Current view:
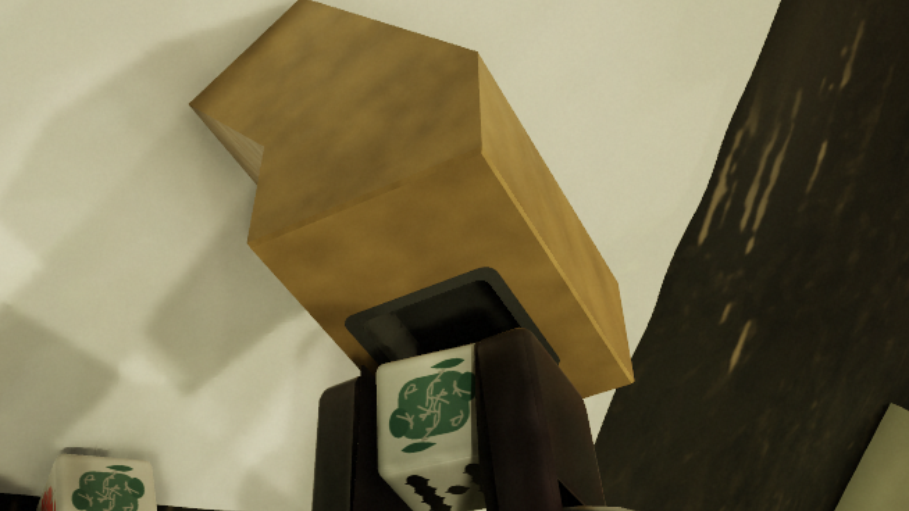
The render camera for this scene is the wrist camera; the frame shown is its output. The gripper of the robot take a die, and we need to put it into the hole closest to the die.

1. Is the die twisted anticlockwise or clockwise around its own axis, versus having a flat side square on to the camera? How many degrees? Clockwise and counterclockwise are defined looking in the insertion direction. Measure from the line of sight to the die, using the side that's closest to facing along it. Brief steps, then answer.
Across its leading end, its midline runs from (394, 390) to (507, 365)
Square to the camera, that would run from (391, 381) to (510, 373)
So it's rolled about 16° anticlockwise
Final answer: 16° anticlockwise
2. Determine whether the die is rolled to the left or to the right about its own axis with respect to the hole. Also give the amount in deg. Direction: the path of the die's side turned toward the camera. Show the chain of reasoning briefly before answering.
Across its leading end, its midline runs from (394, 390) to (507, 365)
Matched to the hole, that would run from (398, 394) to (504, 360)
So it's rolled about 9° to the right
Final answer: 9° right
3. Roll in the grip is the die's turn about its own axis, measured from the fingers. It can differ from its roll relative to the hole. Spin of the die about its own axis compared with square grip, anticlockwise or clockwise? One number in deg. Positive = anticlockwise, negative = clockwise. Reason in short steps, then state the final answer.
Across its leading end, its midline runs from (394, 390) to (507, 365)
Square in the fingers, that would run from (398, 393) to (504, 360)
So it's rolled about 9° clockwise
Final answer: -9
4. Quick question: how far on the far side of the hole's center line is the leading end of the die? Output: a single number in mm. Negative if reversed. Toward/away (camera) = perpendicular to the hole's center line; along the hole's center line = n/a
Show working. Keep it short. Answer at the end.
Leading end at (450, 377), hole at (453, 343)
Gap along the axis ≈ 8.0 mm
Pushed straight in, it lands at (450, 333)
Its miss has a component of 10.0 px nearer to the camera
Scale that way ≈ 4.75 px/mm
Offset = 10.0 / 4.75 = 2.1 mm
Final answer: -2.1
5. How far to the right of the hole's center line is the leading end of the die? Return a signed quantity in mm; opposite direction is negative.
-0.5
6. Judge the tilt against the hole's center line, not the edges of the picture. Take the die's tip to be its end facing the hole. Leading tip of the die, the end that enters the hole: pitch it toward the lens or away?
Away
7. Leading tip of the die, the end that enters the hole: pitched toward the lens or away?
Toward the lens
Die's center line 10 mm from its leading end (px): (455, 445)
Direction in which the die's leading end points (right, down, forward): [-0.04, -0.79, 0.61]
